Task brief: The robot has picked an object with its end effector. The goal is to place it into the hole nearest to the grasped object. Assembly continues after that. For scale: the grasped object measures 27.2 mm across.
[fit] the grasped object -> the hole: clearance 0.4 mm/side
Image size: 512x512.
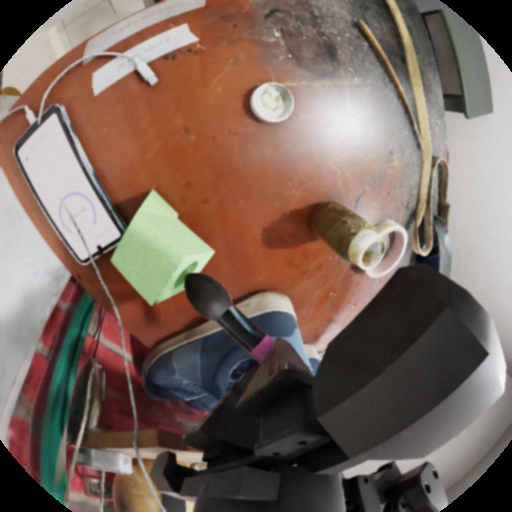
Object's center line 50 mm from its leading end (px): (236, 324)
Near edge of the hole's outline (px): (182, 271)
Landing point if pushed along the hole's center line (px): (183, 272)
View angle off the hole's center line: 76.1°
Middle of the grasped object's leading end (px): (187, 275)
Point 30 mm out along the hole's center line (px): (214, 300)

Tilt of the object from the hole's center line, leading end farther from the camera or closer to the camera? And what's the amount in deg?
Farther, 8.5°

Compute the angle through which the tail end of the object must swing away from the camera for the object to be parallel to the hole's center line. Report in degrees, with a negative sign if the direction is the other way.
8.5
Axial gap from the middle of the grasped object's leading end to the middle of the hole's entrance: 4 mm

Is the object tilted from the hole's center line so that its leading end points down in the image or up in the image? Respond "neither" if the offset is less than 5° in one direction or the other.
neither
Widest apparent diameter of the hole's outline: 35 px
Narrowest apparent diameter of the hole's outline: 8 px
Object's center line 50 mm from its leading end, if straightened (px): (239, 320)
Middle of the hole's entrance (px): (186, 274)

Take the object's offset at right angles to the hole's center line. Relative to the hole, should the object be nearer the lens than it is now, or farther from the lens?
Farther
